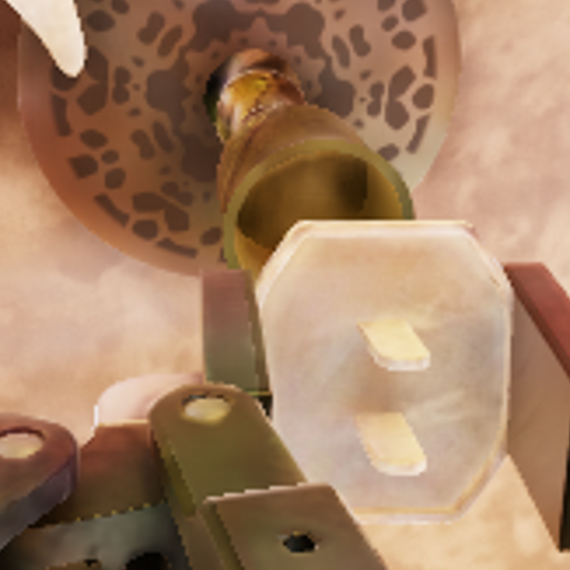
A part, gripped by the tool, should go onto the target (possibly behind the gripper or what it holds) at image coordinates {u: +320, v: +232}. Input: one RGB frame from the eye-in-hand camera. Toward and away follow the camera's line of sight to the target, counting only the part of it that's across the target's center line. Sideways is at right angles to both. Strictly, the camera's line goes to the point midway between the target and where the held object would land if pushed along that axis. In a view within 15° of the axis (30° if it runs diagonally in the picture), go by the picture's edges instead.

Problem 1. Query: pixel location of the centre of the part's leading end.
[377, 369]

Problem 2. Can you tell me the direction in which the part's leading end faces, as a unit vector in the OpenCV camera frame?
[-0.07, -0.17, 0.98]

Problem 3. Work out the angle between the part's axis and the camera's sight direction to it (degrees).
19°

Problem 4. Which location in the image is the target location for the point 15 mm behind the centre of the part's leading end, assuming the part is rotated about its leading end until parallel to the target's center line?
[406, 430]

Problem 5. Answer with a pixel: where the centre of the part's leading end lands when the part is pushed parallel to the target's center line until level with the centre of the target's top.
[330, 271]

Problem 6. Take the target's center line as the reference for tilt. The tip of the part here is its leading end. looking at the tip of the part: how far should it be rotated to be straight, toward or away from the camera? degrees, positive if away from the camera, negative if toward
-13°

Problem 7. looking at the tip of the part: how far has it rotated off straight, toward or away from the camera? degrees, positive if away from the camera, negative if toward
+13°

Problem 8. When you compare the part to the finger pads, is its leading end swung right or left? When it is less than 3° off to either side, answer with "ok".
ok

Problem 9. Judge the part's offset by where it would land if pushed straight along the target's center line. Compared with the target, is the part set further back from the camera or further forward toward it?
Further back

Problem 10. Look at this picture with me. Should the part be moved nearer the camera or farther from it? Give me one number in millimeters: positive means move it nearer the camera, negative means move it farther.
+6.6 mm

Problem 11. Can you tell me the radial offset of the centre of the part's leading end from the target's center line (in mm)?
6.7 mm
